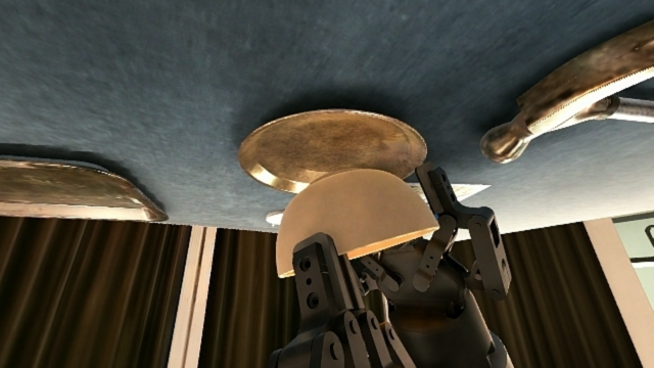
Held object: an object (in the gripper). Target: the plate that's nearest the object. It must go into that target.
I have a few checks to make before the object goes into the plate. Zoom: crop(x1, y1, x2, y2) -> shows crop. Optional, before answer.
crop(210, 20, 500, 310)
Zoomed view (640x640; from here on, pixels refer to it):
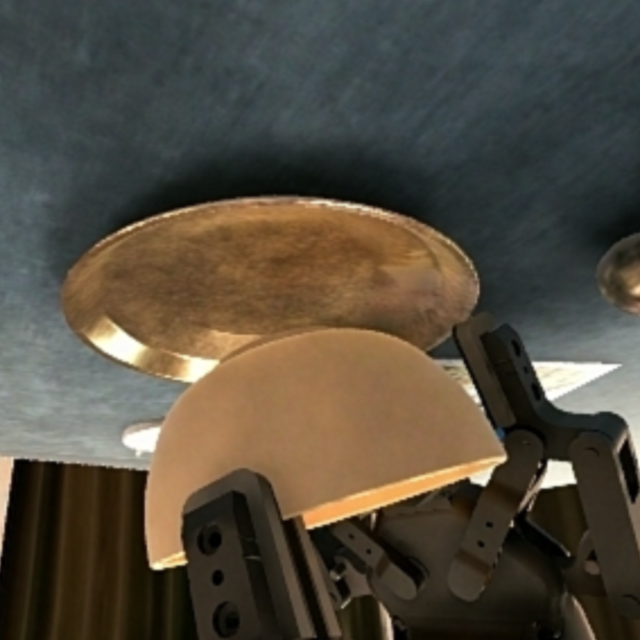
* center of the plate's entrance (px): (270, 324)
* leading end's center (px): (278, 358)
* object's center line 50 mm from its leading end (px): (322, 494)
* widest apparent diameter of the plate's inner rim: 393 px
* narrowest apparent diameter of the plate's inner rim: 179 px
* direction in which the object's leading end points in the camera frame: [-0.28, -0.90, 0.33]
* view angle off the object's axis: 71°
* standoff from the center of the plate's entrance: 9.3 mm
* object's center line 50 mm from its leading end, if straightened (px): (283, 500)
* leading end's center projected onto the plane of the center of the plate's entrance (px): (277, 334)

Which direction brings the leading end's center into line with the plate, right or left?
left

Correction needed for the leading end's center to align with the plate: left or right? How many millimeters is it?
left, 2.3 mm

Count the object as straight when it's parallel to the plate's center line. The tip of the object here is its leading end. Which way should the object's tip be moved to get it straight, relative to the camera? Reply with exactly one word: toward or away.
away

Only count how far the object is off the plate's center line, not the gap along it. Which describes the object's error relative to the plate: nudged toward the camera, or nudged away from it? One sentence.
It's nudged away from the camera.

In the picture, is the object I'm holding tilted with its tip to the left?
Yes

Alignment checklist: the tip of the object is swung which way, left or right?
left
